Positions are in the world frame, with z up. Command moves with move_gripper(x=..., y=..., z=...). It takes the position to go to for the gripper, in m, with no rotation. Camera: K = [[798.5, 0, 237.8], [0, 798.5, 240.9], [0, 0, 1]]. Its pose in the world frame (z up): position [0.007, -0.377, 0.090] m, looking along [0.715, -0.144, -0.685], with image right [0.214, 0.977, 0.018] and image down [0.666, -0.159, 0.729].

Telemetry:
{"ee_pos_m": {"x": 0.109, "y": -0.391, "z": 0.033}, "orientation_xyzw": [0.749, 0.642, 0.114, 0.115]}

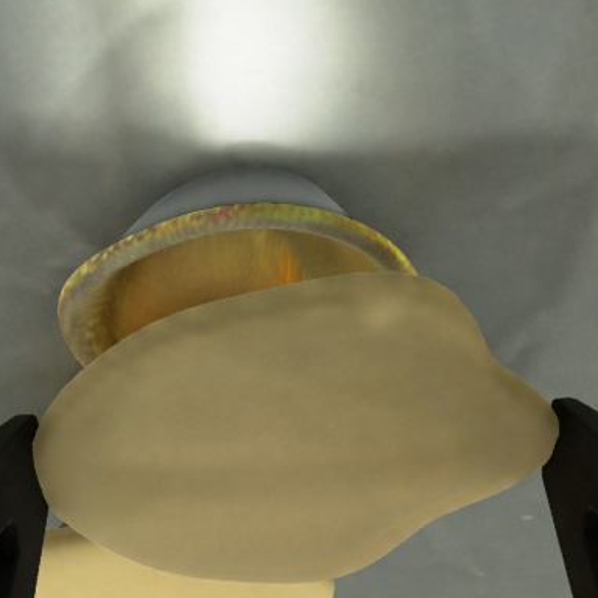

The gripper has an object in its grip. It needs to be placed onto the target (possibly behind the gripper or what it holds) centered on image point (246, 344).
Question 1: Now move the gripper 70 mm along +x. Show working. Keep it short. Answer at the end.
Now at {"x": 0.109, "y": -0.391, "z": 0.033}
Move by {"x": 0.070, "y": 0.000, "z": 0.000}
x: 0.109 + 0.070 = 0.179
y: -0.391 + 0.000 = -0.391
z: 0.033 + 0.000 = 0.033
Final answer: move_gripper(x=0.179, y=-0.391, z=0.033)
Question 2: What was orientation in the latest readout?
[0.749, 0.642, 0.114, 0.115]
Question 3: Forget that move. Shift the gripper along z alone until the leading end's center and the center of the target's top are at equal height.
move_gripper(x=0.109, y=-0.391, z=0.023)
